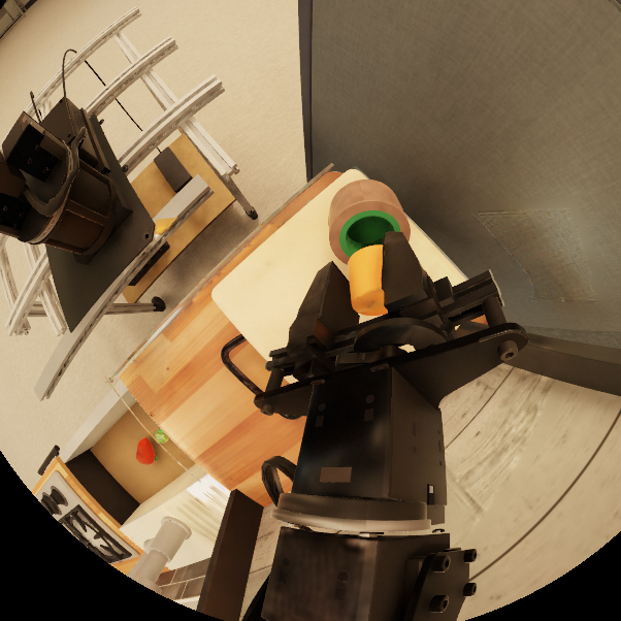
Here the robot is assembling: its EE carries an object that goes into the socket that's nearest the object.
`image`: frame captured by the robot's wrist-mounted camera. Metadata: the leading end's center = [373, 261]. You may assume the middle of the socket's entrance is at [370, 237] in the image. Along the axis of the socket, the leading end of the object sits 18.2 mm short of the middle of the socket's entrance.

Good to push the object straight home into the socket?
No. Tilt the object's rear end 14.3 deg toward the camera, pivoting on its leading end. Move the object 0.9 mm right and 2.6 mm toward the camera. Then guide it straight in.

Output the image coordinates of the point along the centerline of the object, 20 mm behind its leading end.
[379, 294]

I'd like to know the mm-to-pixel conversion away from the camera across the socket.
1.5

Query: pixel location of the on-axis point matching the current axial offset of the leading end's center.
[374, 257]

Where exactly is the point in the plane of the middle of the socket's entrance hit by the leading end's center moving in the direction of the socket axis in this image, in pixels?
[369, 242]
